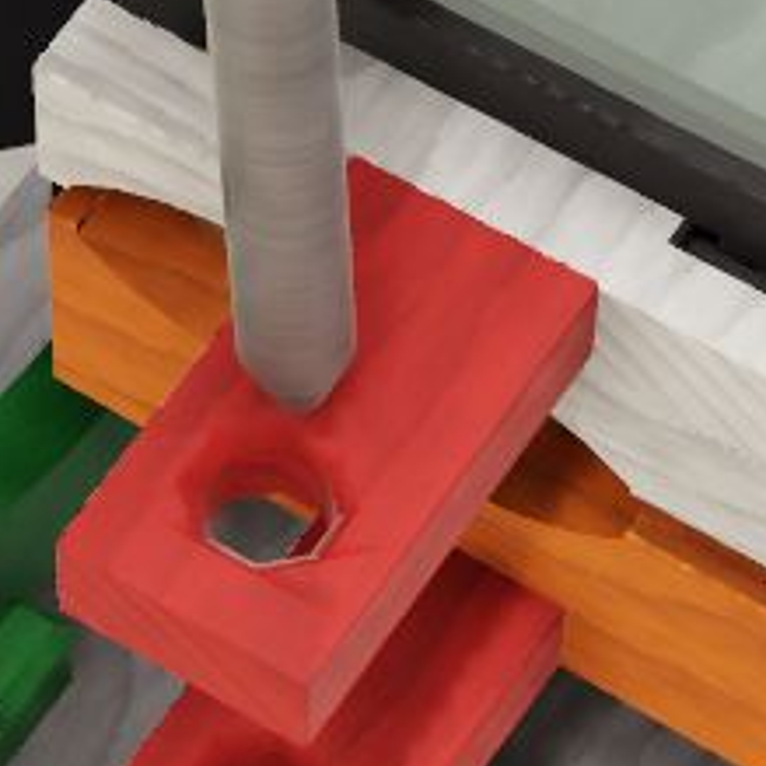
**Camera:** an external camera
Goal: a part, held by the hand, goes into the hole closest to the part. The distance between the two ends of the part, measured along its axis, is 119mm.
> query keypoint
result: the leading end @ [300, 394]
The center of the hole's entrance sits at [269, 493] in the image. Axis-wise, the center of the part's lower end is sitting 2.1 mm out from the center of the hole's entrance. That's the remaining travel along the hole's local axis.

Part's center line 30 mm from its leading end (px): [278, 115]
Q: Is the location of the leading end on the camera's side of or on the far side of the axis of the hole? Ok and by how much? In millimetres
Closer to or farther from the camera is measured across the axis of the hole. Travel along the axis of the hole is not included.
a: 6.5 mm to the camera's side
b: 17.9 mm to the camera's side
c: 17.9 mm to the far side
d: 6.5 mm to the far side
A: d
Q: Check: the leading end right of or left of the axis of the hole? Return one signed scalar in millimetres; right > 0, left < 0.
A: +1.9
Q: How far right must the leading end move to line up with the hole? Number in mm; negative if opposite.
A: -1.9
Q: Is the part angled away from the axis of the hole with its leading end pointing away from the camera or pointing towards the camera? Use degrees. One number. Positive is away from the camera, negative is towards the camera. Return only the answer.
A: -4
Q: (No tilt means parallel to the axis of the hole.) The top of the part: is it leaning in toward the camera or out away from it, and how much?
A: Out away from the camera, 4 degrees
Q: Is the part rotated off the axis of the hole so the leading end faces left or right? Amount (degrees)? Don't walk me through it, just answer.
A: Right, 3°
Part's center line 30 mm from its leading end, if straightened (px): [304, 142]
